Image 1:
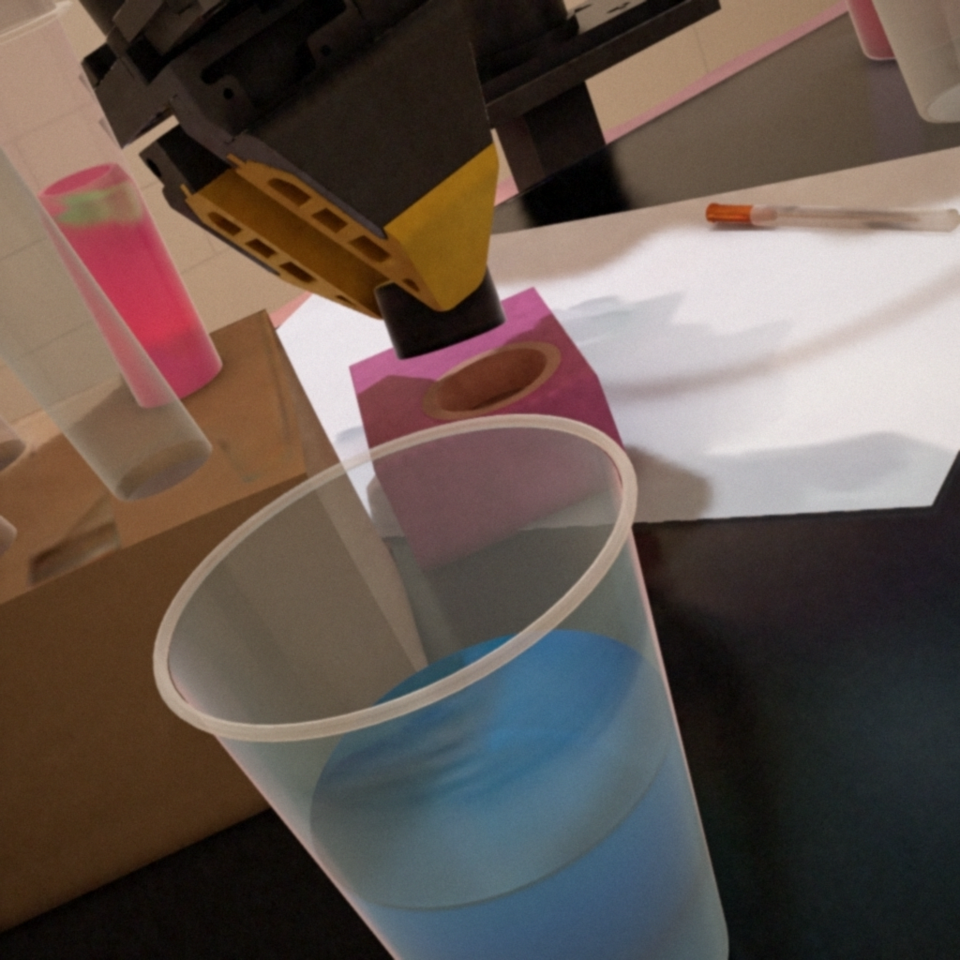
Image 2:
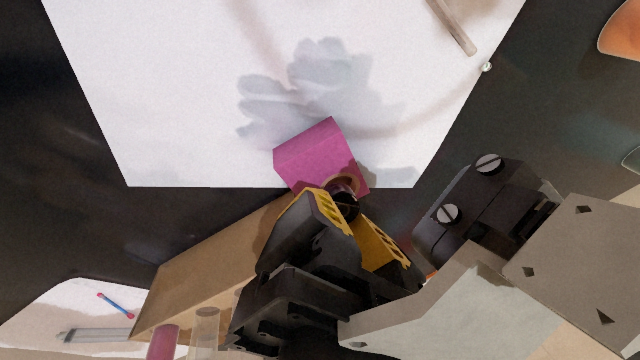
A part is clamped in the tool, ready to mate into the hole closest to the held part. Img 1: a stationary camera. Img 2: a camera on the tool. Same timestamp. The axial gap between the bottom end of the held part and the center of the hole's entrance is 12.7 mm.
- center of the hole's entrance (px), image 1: (490, 379)
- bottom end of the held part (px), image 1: (452, 340)
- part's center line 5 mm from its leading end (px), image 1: (445, 322)
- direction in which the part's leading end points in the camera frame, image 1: [0.33, 0.92, 0.19]
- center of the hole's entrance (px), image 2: (339, 189)
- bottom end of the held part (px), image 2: (336, 198)
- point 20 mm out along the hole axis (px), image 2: (346, 204)
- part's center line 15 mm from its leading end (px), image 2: (340, 207)
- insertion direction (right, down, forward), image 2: [-0.20, -0.61, 0.77]
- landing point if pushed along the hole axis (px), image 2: (332, 189)
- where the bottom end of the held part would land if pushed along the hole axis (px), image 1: (469, 381)
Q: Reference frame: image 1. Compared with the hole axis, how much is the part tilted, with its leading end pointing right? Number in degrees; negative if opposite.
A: -3
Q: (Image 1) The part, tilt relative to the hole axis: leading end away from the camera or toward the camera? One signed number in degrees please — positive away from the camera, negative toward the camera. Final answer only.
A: -16
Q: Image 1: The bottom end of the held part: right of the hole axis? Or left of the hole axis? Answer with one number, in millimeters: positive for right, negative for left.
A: -5
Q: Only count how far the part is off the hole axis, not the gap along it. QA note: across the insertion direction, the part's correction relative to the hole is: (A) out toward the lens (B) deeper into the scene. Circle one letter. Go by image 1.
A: A
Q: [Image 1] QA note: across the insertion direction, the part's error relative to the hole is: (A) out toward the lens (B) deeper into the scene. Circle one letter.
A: B
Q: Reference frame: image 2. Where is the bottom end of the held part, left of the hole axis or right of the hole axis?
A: left
